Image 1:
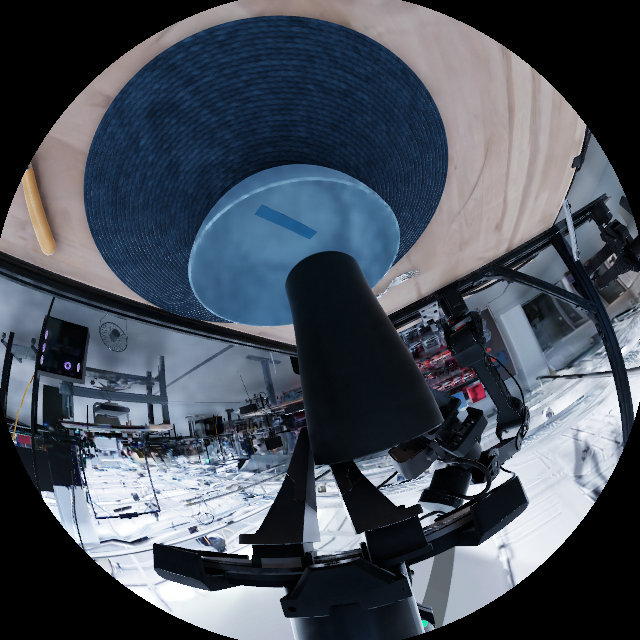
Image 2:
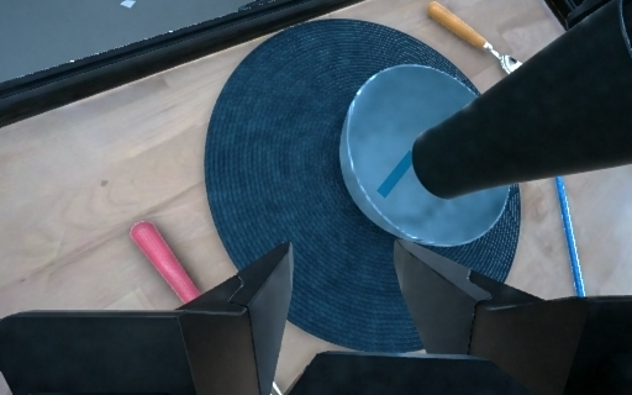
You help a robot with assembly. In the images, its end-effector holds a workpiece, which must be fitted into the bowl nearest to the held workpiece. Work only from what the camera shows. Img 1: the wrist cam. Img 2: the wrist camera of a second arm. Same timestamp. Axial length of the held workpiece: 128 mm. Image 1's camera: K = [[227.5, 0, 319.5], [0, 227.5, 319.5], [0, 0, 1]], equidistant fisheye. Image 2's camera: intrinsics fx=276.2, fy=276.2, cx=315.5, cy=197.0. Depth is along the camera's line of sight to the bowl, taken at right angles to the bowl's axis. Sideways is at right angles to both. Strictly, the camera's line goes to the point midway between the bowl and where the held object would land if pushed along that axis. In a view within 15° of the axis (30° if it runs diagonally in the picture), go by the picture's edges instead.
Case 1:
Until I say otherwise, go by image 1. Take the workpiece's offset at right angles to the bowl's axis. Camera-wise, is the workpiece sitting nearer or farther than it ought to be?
farther

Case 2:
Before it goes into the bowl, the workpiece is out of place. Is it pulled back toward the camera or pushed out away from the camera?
Pushed out

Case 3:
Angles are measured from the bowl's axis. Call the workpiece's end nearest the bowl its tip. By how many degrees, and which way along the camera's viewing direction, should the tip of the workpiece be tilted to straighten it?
7° toward the camera

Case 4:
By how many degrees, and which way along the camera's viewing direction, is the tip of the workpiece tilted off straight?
7° away from the camera

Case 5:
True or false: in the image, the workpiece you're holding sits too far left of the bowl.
False

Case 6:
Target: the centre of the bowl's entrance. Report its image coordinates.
(300, 275)

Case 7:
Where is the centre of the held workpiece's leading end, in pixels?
(322, 278)

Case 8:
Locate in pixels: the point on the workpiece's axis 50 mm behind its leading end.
(341, 331)

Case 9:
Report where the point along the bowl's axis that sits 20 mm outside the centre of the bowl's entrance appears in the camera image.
(306, 296)

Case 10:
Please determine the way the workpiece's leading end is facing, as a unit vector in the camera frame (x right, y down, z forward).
[-0.25, -0.81, 0.52]

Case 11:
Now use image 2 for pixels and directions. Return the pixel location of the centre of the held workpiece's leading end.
(438, 165)

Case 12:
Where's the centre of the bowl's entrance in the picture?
(435, 148)

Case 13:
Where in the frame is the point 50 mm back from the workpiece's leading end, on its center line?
(495, 140)

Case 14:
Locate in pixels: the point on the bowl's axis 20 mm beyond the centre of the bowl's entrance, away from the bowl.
(452, 139)

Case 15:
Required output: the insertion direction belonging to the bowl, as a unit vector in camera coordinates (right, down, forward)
[-0.28, 0.22, 0.93]

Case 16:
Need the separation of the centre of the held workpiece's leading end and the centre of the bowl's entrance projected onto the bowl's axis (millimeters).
5 mm

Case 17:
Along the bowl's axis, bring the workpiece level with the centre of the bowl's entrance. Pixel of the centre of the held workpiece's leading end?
(434, 166)

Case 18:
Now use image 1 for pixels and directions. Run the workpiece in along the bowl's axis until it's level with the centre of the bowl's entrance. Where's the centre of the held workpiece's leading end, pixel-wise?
(321, 274)
